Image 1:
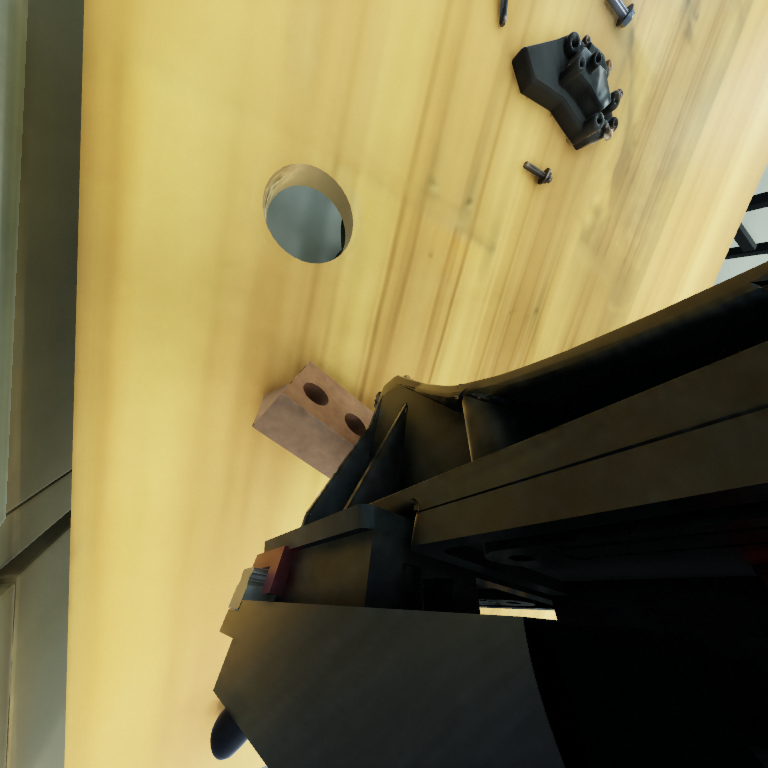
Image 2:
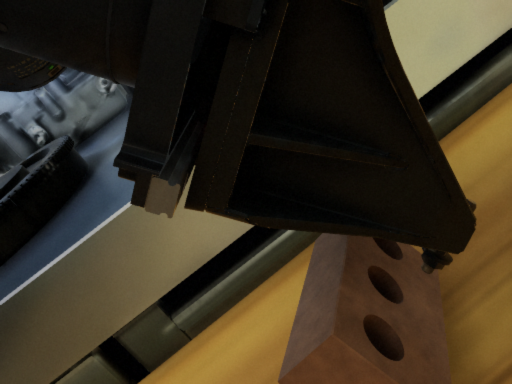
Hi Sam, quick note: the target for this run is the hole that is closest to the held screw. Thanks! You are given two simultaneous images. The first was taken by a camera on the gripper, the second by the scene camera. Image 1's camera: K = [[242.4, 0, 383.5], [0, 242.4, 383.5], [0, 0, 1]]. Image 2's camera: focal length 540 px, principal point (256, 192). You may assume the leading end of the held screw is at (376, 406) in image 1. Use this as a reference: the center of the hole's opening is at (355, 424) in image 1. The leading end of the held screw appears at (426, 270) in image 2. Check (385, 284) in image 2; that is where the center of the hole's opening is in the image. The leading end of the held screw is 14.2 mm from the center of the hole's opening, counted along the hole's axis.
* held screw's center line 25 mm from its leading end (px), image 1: (405, 379)
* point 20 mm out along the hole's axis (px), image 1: (380, 401)
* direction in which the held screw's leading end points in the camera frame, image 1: [-0.61, 0.60, 0.52]
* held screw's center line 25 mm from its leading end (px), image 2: (467, 207)
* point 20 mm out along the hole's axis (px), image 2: (427, 247)
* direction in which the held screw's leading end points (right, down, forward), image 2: [-0.39, 0.83, 0.40]
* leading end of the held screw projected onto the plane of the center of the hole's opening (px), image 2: (396, 296)
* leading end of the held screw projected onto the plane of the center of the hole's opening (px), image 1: (359, 422)

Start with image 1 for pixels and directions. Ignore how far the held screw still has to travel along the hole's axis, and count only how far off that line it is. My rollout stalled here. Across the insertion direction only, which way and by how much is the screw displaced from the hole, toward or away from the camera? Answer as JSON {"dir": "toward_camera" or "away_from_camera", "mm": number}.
{"dir": "away_from_camera", "mm": 5.1}

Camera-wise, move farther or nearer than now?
Nearer

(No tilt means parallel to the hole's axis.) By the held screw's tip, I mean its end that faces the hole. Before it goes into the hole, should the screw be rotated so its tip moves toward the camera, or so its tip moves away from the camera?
It should be rotated so its tip moves toward the camera.
